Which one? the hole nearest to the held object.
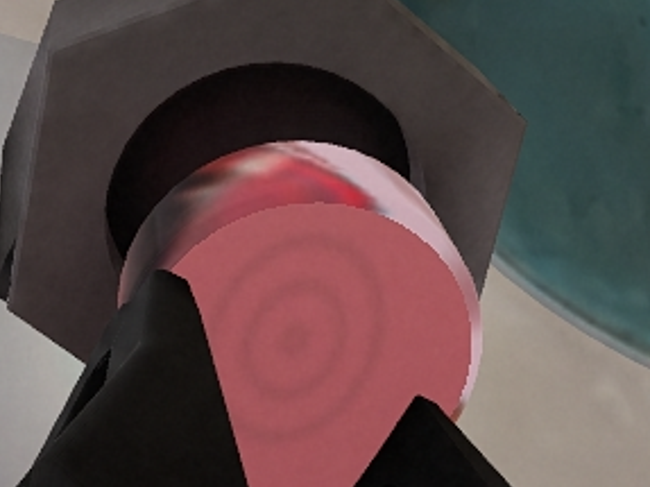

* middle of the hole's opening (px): (267, 217)
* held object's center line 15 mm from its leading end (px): (302, 347)
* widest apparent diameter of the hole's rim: 325 px
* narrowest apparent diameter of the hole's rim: 295 px
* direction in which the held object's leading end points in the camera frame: [-0.10, -0.29, 0.95]
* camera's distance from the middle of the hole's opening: 19.6 cm
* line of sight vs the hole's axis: 25°
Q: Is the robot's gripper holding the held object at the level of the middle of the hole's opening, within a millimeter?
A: no
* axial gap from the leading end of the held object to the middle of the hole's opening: 12.3 mm
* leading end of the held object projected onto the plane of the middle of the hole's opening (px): (275, 256)
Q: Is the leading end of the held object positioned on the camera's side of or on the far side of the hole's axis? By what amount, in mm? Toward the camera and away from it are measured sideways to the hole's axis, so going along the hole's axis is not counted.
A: far side, 6.4 mm
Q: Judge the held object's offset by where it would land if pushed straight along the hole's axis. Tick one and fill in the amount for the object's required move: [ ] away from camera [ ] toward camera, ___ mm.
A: Toward camera, 6.4 mm
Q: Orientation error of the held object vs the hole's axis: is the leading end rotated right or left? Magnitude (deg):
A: 0°
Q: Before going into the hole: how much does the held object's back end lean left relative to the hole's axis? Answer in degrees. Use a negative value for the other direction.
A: 0
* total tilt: 0°
